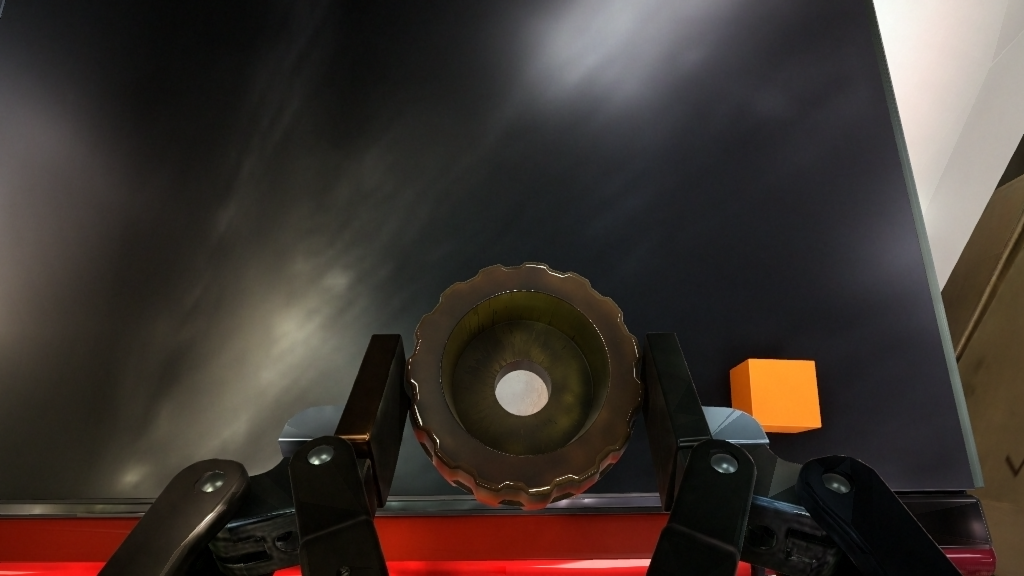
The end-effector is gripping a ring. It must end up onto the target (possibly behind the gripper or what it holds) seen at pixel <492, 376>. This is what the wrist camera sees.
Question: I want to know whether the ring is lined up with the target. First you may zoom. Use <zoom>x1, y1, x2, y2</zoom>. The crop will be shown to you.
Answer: <zoom>360, 220, 710, 570</zoom>
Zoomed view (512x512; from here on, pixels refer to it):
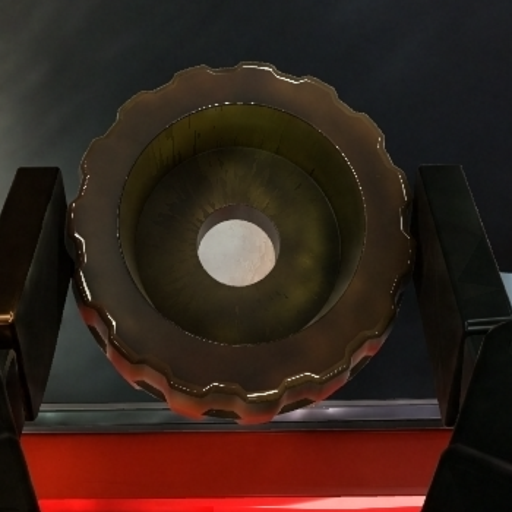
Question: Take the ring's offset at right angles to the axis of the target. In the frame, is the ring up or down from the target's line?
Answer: It's down from the line in the frame.
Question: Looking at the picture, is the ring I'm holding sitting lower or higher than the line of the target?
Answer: lower
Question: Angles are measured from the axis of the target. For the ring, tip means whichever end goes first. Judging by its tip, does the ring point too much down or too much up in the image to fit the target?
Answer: down
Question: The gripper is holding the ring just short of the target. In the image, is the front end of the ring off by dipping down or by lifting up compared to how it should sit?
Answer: down
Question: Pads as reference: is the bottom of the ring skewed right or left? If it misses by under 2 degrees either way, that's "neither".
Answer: Left
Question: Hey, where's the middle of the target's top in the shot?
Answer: (193, 229)
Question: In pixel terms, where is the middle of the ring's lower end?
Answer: (236, 258)
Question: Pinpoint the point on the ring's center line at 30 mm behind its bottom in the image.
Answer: (241, 220)
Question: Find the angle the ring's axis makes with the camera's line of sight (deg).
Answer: 12 degrees
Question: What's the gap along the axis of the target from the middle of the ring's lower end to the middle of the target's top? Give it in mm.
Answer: Hard to tell from nearly end-on: probably 5 to 25 mm. A look from the side would settle it.
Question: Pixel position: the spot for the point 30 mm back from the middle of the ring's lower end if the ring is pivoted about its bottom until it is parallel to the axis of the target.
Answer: (237, 237)
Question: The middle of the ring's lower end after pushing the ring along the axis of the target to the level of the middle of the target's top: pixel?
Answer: (235, 263)
